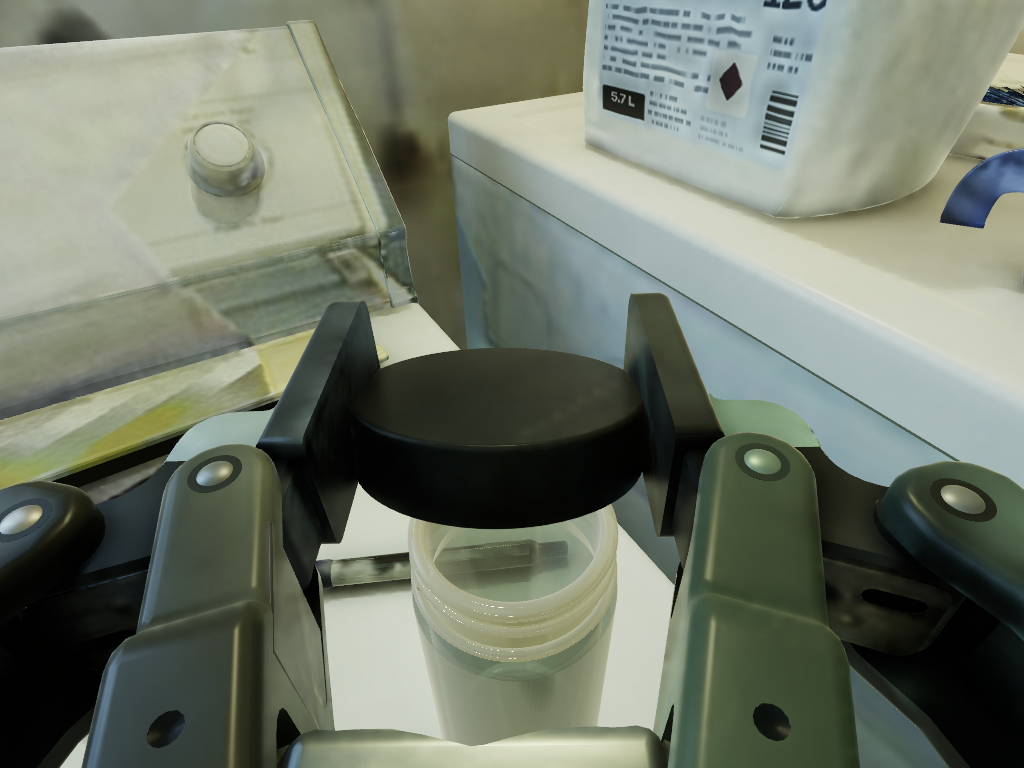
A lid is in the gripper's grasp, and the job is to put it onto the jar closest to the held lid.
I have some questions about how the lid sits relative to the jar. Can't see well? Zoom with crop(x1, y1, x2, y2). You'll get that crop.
crop(250, 220, 790, 760)
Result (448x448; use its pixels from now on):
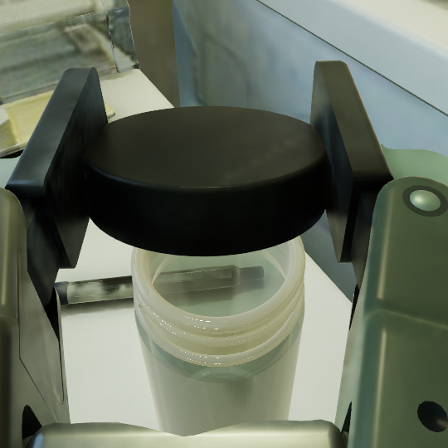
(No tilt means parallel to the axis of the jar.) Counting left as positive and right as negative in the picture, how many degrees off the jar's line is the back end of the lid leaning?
-2°
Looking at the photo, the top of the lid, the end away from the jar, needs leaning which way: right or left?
left
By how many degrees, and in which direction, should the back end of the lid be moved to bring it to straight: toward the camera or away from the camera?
18°, toward the camera
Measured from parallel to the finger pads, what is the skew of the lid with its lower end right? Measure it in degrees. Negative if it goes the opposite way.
-1
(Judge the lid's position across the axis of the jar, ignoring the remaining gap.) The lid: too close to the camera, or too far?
Too close
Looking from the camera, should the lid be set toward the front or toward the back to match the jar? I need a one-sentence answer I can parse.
It should be set toward the back.
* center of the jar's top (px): (217, 248)
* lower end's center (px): (206, 193)
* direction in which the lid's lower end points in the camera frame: [0.01, 0.94, 0.33]
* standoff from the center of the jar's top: 22 mm
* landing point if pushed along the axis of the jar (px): (210, 257)
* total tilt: 18°
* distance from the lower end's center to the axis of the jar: 3 mm
